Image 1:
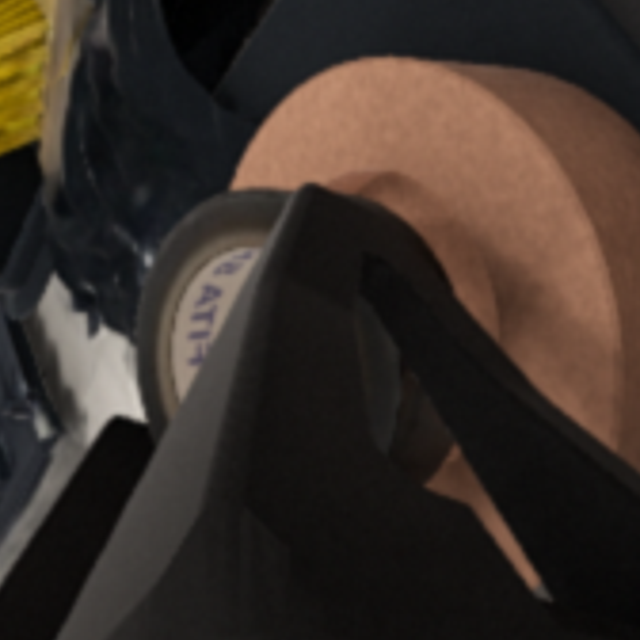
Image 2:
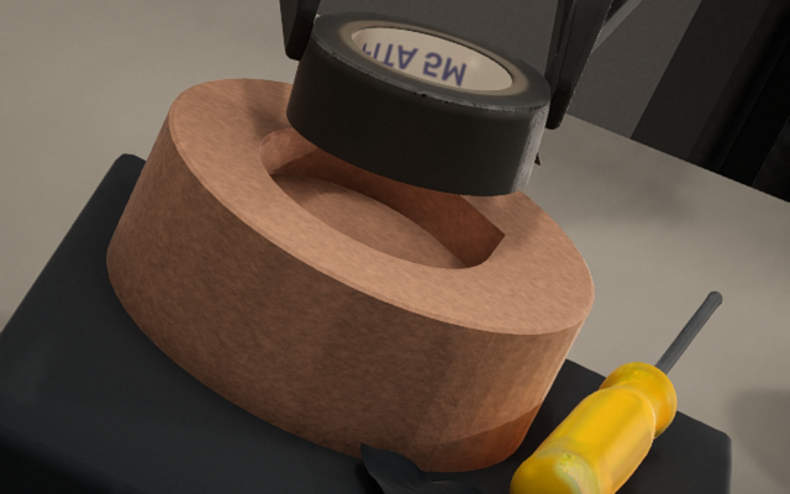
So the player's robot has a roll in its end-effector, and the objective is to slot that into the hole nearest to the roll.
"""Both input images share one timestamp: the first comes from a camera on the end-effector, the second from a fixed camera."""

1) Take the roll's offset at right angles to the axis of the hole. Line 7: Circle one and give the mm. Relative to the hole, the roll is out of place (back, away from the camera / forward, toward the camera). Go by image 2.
Back, away from the camera, 2.8 mm
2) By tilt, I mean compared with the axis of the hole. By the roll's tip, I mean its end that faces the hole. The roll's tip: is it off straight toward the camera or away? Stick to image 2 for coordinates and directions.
Toward, by 3°.
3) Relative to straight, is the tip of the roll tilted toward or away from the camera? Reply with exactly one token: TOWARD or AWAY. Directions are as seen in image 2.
TOWARD
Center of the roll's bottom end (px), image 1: (326, 357)
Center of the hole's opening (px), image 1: (373, 327)
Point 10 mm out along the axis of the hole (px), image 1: (329, 337)
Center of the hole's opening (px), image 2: (385, 198)
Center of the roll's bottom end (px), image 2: (416, 145)
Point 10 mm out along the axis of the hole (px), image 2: (406, 155)
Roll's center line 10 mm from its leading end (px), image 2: (430, 97)
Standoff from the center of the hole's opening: 11.7 mm
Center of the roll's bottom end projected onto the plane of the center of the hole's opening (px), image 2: (391, 195)
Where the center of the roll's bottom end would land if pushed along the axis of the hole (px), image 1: (378, 344)
